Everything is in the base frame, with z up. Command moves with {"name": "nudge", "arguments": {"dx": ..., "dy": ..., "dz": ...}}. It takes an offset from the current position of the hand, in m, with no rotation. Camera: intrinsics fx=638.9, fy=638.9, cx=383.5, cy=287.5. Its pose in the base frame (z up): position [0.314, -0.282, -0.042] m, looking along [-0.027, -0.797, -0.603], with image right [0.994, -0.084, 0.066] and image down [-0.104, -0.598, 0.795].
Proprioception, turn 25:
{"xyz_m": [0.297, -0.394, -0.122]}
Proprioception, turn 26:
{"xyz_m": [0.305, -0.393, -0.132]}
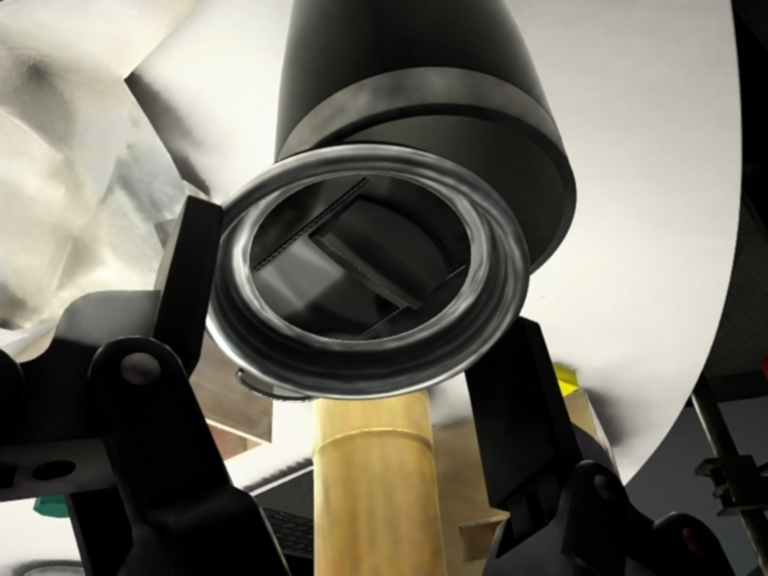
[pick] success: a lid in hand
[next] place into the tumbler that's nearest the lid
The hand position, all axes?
[0.305, -0.393, -0.132]
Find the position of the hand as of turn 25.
[0.297, -0.394, -0.122]
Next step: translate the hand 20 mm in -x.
{"name": "nudge", "arguments": {"dx": -0.020, "dy": 0.000, "dz": 0.000}}
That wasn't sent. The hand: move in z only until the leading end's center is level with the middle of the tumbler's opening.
{"name": "nudge", "arguments": {"dx": 0.000, "dy": 0.000, "dz": -0.010}}
